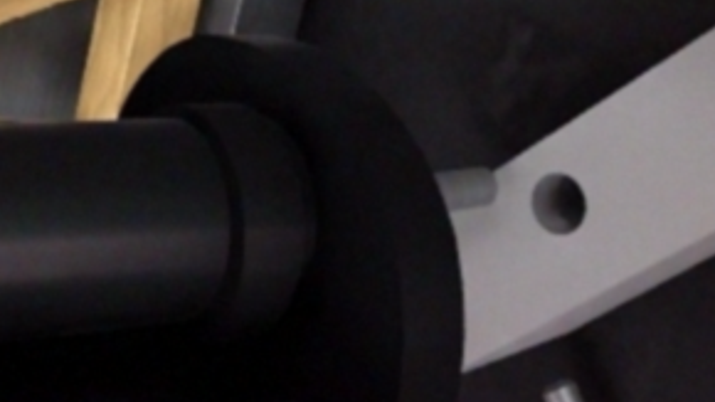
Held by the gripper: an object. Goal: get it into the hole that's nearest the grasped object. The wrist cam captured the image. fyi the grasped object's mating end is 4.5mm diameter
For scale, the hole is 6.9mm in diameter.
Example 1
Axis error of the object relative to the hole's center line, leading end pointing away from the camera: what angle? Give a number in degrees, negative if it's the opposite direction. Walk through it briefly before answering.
If it were straight, the object would be seen about 35° from end-on
It's seen about 42° from end-on
Its tail end leans 42 - 35 = 7° away from the camera, so its leading end points toward the camera
Final answer: -7
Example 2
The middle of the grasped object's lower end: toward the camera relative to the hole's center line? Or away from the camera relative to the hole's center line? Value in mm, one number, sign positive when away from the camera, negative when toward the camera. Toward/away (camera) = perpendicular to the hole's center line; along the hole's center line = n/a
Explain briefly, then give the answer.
Leading end at (487, 186), hole at (558, 204)
Gap along the axis ≈ 2.0 mm
Pushed straight in, it lands at (497, 184)
Its miss has a component of 54.1 px away from the camera
Scale that way ≈ 7.57 px/mm
Offset = 54.1 / 7.57 = 7.1 mm
Final answer: 7.1
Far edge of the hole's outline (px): (532, 210)
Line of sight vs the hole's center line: 32°
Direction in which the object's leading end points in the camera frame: [0.76, -0.09, 0.64]
